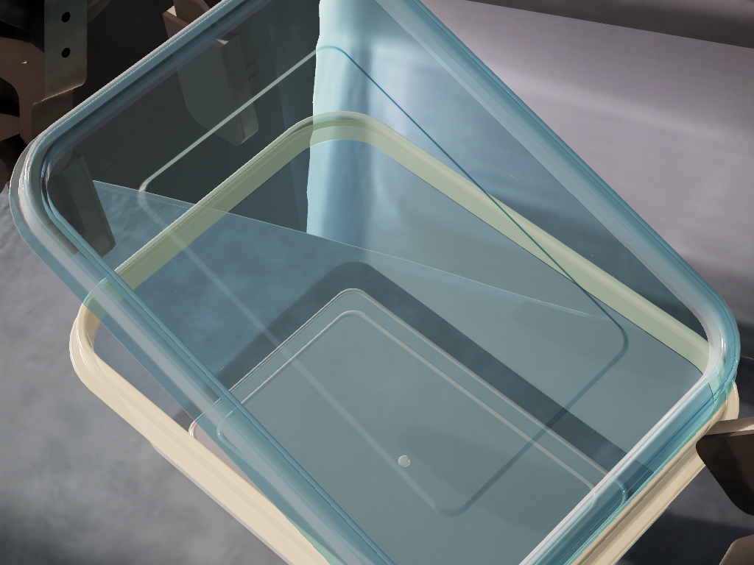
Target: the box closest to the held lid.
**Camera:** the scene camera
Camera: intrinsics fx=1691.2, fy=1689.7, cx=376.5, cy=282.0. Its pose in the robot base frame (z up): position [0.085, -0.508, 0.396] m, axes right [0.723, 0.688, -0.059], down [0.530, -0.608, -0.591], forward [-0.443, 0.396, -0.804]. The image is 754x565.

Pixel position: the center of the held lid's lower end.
(383, 274)
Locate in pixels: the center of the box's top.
(393, 348)
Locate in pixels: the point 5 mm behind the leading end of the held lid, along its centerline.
(388, 266)
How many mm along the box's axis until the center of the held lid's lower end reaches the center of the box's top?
31.0 mm
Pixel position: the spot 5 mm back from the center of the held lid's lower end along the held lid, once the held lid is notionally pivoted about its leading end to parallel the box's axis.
(382, 261)
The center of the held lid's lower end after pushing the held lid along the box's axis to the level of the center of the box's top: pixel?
(391, 351)
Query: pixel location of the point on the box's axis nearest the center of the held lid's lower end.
(386, 272)
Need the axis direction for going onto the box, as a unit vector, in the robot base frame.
[0.00, 0.00, -1.00]
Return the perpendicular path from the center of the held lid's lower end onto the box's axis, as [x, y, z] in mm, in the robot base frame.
[0.0, 1.0, 0.0]
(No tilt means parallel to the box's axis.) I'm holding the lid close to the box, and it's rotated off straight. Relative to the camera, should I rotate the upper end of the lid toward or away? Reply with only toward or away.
away
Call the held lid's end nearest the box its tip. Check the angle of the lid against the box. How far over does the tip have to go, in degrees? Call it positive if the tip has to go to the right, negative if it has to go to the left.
+15°
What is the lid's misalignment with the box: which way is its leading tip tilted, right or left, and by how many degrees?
Left, 15 degrees
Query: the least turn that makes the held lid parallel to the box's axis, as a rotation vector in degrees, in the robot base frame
[1, -21, 0]
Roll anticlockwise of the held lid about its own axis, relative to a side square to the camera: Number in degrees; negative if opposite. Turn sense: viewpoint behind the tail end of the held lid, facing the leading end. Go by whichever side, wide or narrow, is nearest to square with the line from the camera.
-17
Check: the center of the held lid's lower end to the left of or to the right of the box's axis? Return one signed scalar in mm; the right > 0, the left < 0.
-0.7
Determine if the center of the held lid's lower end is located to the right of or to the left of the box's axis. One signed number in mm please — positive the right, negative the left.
-0.7
